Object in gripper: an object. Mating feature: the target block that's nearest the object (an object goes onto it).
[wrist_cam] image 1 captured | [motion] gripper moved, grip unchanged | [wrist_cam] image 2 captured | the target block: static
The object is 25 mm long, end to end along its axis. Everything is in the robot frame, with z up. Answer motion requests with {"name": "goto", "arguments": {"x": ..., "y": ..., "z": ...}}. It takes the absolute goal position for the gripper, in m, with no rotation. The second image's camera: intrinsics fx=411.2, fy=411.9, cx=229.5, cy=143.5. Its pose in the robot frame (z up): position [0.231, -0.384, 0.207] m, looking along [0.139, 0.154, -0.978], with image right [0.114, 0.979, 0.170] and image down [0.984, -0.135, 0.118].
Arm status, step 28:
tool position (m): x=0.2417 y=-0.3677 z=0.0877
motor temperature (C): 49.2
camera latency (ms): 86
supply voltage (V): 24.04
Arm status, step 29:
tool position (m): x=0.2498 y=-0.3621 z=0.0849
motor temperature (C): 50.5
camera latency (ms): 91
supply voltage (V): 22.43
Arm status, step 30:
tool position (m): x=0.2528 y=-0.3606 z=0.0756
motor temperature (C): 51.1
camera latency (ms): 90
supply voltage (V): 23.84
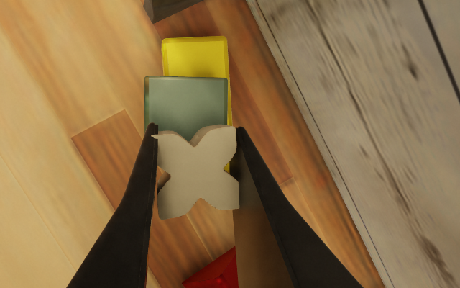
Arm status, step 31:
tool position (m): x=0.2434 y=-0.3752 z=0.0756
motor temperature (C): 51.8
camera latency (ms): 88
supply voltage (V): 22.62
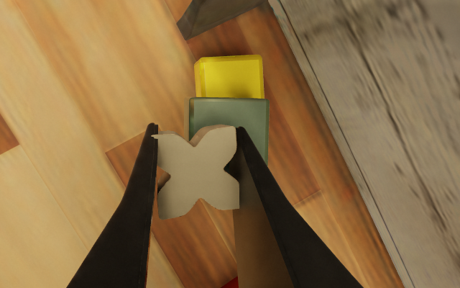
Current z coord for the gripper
0.0756

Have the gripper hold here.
{"name": "goto", "arguments": {"x": 0.2434, "y": -0.3752, "z": 0.0756}}

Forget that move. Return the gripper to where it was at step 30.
{"name": "goto", "arguments": {"x": 0.2528, "y": -0.3606, "z": 0.0756}}

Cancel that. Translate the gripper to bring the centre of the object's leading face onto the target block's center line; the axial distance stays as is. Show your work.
Now at x=0.2434 y=-0.3752 z=0.0756
Move by x=-0.0059 y=0.0154 z=0.0000
x: 0.2434 - 0.0059 = 0.2375
y: -0.3752 + 0.0154 = -0.3598
z: 0.0756 + 0.0000 = 0.0756
Answer: {"name": "goto", "arguments": {"x": 0.2375, "y": -0.3598, "z": 0.0756}}
